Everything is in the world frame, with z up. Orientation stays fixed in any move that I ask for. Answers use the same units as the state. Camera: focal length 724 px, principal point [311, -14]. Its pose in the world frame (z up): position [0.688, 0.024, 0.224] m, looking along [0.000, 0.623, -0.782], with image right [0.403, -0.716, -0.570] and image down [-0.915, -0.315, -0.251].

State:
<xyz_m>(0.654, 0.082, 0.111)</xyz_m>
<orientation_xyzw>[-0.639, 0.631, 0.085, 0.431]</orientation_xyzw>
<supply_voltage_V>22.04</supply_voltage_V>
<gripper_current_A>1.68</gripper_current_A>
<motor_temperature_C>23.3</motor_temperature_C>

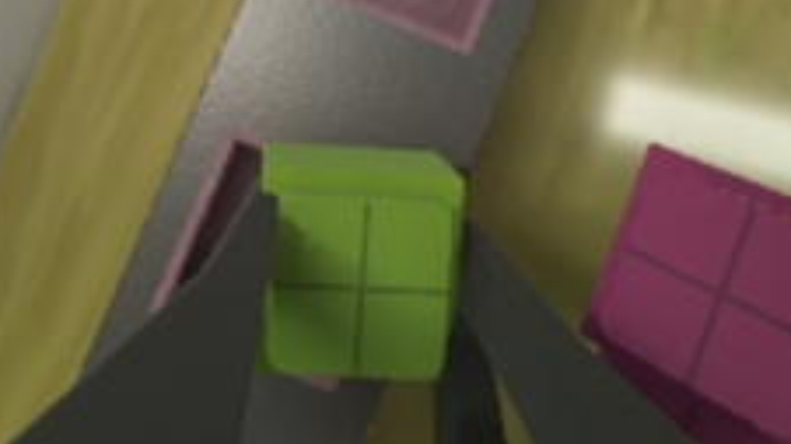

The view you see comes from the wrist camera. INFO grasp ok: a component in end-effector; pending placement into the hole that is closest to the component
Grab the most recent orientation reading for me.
[-0.639, 0.631, 0.085, 0.431]

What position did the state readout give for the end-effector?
(0.654, 0.082, 0.111)
